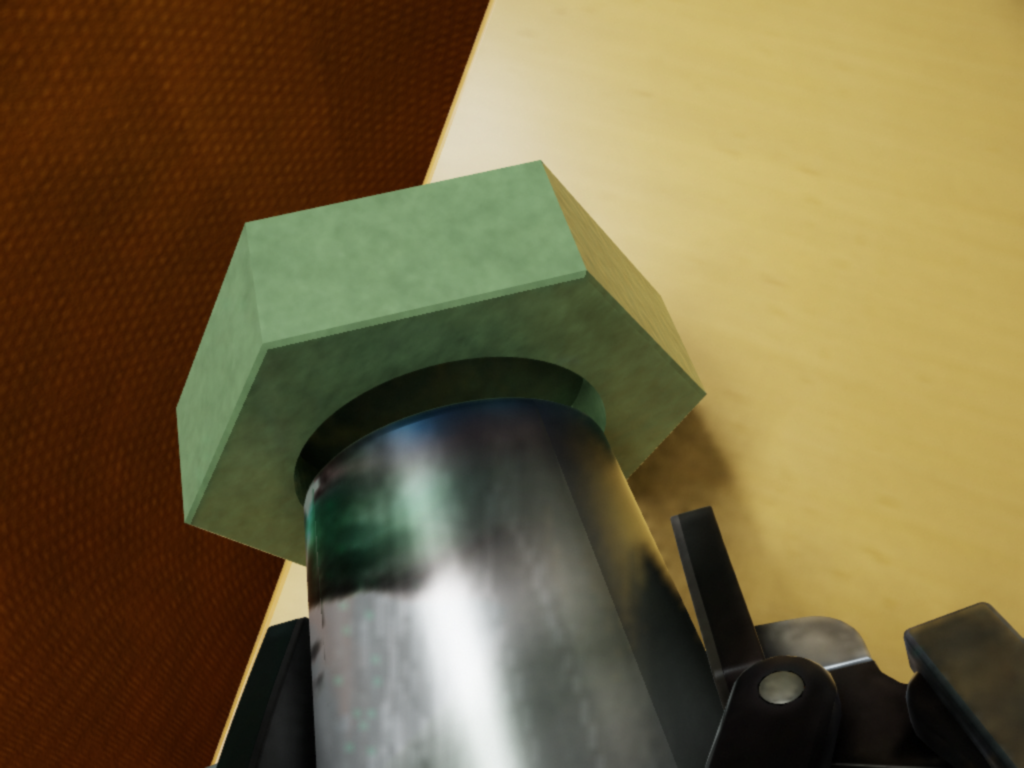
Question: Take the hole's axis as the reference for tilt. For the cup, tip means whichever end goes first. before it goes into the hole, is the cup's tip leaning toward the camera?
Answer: yes
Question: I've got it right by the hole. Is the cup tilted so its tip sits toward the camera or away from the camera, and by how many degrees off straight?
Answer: Tip toward the camera, 6.0°
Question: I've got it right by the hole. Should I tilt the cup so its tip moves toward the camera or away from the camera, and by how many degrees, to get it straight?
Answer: Tip away from the camera, 6.0°
